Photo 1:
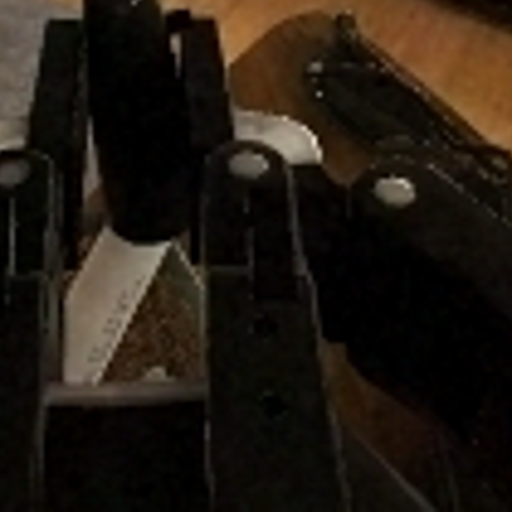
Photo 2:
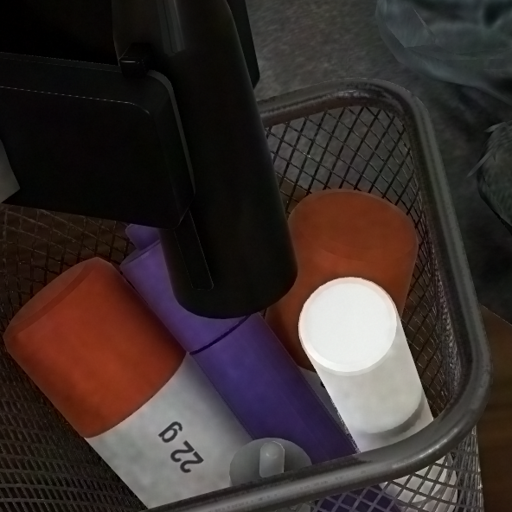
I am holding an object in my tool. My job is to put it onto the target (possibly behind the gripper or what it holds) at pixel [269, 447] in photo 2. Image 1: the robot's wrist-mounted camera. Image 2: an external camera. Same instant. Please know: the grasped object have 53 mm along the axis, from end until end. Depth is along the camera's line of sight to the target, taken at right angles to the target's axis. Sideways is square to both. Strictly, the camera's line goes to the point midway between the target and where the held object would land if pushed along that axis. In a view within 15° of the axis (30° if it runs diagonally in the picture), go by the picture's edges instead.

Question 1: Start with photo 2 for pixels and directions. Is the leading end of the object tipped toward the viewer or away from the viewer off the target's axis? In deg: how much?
Toward, 3 deg
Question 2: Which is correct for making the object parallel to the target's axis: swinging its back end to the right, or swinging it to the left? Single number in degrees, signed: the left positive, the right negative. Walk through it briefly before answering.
Leading end at (235, 278)
30 mm back along its center line: (191, 103)
If it were straight, that would be at (162, 120)
The difference has a component of 33.8 px to the right
At about 7.57 px/mm, that's 33.8 / 7.57 = 4.5 mm
Its back end leans asin(4.5 / 30) = 9° that way, so its leading end points to the left
Answer: 9
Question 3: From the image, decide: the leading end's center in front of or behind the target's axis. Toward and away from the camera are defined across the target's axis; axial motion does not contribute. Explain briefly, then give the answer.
Photo 2: leading end at (235, 278), target at (269, 447)
Photo 1: leading end at (153, 207), target at (156, 373)
Let g be the gap along the axis, d the offset away from photo 2's camera, and s the offset to the right in photo 2
s ≈ 6.7 mm
In photo 2 it looks 24.2 mm out along the axis: 0.69 g + 0.73 d - 0.01 s = 24.2
In photo 1 it looks 27.7 mm out along the axis: 0.52 g - 0.57 d + 0.63 s = 27.7
Solving: g = 40.1 mm, d = -4.6 mm
Answer: In front
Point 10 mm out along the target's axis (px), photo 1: (156, 343)
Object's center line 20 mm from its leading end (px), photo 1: (140, 126)
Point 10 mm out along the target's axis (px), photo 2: (250, 409)
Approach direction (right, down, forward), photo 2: [0.25, 0.64, 0.73]
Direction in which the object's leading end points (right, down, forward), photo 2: [0.13, 0.72, 0.68]
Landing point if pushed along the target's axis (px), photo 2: (313, 447)
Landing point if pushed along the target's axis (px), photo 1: (151, 336)
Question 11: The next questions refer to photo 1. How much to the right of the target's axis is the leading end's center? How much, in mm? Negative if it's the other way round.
-1.2
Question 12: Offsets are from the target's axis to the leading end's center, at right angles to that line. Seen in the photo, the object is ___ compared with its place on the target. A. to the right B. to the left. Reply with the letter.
B
